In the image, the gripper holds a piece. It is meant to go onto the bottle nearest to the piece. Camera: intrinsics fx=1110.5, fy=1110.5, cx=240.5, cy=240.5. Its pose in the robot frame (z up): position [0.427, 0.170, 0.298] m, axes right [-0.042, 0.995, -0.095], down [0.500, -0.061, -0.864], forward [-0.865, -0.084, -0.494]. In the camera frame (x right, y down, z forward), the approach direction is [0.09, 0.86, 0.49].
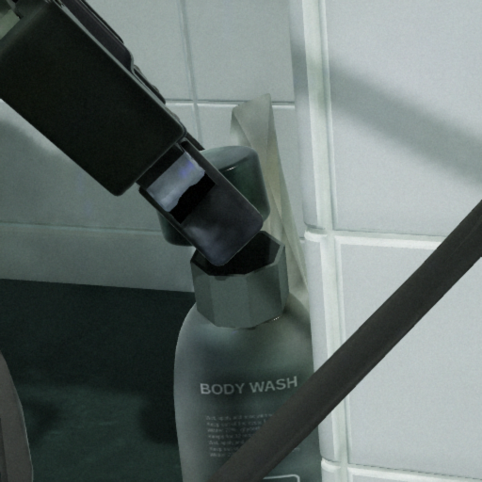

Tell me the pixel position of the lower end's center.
(217, 228)
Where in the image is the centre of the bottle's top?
(237, 252)
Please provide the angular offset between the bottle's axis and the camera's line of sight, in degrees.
60
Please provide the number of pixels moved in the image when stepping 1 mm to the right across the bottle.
3.0
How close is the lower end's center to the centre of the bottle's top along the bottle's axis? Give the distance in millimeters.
6 mm
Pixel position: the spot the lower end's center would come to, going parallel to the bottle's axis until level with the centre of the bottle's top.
(219, 242)
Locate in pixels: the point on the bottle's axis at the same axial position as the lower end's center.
(235, 237)
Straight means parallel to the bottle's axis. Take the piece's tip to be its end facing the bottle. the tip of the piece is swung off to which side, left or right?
right
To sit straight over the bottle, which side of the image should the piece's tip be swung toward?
Left
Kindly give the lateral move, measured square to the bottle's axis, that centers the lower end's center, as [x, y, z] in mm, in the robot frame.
[7.0, 6.4, 0.0]
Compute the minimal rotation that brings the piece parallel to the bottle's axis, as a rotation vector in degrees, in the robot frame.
[-8, 11, 0]
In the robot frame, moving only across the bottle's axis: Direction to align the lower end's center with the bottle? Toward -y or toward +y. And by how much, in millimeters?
6 mm +y
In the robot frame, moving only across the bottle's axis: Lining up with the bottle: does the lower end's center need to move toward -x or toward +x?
+x
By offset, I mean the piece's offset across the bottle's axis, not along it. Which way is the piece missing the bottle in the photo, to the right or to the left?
It's missing it to the left.
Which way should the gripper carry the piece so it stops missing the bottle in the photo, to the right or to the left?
It should carry it to the right.
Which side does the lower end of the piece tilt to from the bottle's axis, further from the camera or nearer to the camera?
nearer
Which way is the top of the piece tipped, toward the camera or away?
away
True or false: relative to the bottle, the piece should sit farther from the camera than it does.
False
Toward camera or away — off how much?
8 mm away from the camera.
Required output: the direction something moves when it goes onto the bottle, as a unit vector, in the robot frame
[0.00, 0.00, -1.00]
